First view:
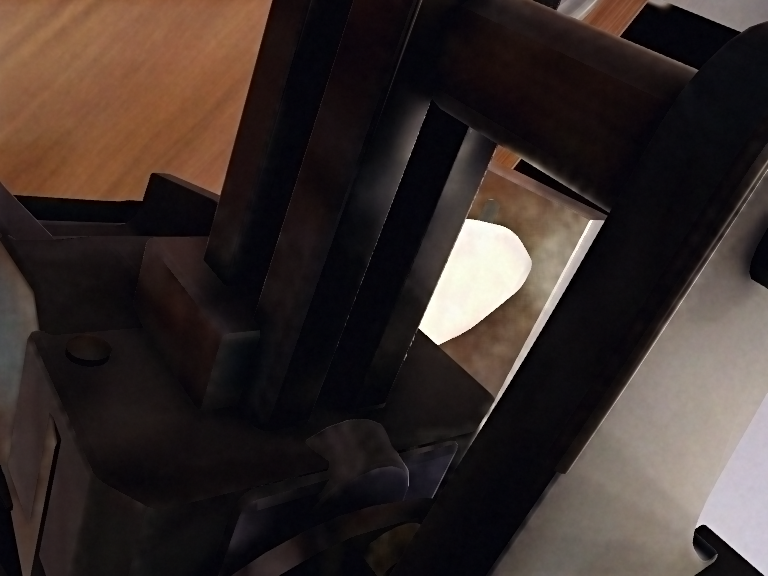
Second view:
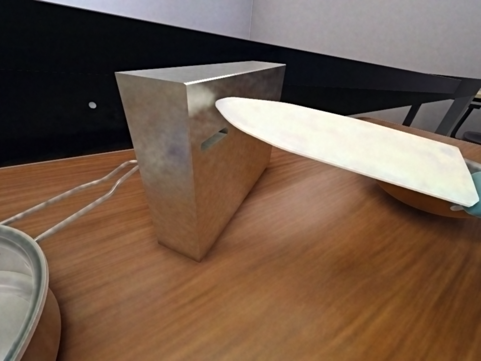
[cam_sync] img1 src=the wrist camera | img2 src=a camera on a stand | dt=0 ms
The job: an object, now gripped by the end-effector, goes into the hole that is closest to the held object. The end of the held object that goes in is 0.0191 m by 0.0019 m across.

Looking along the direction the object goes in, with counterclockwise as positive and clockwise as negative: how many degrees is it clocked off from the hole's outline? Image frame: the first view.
18°
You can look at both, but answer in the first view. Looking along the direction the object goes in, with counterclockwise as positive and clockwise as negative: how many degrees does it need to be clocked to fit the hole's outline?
-18°
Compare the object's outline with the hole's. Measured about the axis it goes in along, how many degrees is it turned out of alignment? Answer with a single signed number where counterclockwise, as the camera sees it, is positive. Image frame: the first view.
+18 degrees
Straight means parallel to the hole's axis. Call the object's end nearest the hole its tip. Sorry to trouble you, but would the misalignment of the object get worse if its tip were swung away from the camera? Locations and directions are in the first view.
No
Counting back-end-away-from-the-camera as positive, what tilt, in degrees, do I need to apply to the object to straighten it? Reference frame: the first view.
-12 degrees
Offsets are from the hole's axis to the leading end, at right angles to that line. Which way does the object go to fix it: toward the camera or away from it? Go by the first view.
Away from the camera, 12.7 mm.
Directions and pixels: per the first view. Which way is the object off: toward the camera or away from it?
Toward the camera, 12.7 mm.
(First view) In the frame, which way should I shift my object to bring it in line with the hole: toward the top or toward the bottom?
top
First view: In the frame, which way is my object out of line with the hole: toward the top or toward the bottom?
bottom
